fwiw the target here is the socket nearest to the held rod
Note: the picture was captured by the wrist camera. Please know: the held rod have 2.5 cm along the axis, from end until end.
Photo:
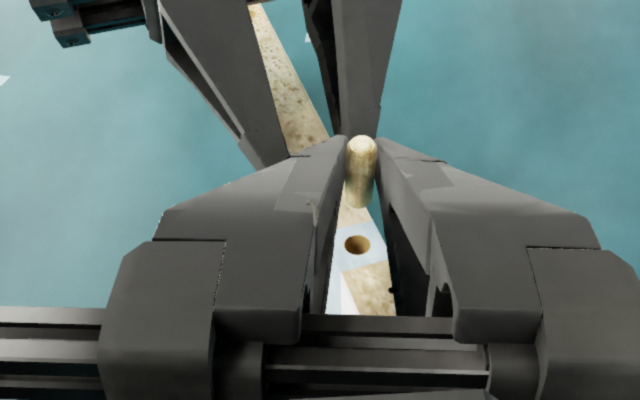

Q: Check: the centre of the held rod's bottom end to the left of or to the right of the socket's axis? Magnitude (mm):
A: right, 0.1 mm

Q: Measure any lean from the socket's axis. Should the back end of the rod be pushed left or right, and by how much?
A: Left, 2°

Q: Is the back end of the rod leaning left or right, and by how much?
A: Right, 2°

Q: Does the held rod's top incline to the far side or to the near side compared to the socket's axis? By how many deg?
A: near side, 12 deg

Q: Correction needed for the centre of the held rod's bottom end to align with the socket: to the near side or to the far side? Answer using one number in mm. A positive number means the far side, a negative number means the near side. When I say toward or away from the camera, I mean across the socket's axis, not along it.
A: -2.1

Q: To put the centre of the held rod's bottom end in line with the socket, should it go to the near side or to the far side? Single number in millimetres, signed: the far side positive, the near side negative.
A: -2.1
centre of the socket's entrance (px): (357, 244)
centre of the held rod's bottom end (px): (358, 199)
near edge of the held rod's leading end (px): (358, 211)
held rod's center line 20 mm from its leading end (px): (361, 156)
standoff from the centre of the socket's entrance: 17.0 mm
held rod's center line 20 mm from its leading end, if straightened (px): (358, 144)
